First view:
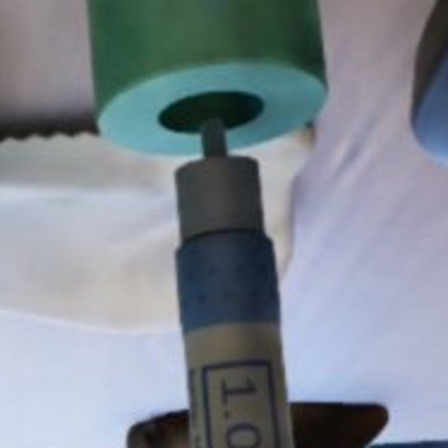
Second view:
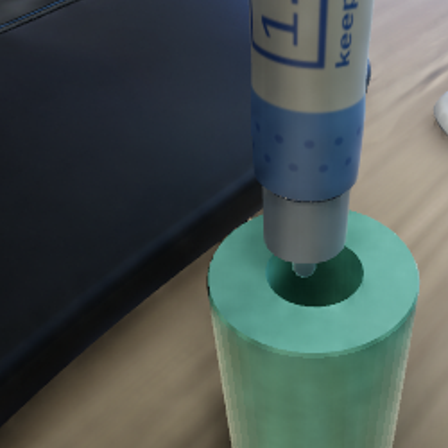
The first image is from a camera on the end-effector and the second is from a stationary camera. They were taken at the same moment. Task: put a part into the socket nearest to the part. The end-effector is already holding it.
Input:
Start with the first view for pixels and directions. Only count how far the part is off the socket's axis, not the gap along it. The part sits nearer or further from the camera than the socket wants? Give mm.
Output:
Nearer, 3.1 mm.
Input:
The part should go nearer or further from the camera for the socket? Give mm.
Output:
Further, 3.1 mm.
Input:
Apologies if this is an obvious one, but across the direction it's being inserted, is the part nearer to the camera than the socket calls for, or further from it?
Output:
nearer
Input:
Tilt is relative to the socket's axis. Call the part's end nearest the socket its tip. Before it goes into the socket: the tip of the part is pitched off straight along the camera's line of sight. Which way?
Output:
Toward the lens
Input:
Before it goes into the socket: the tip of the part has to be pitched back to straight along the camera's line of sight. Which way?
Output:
Away from the lens
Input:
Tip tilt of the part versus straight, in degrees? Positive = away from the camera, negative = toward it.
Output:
-3°
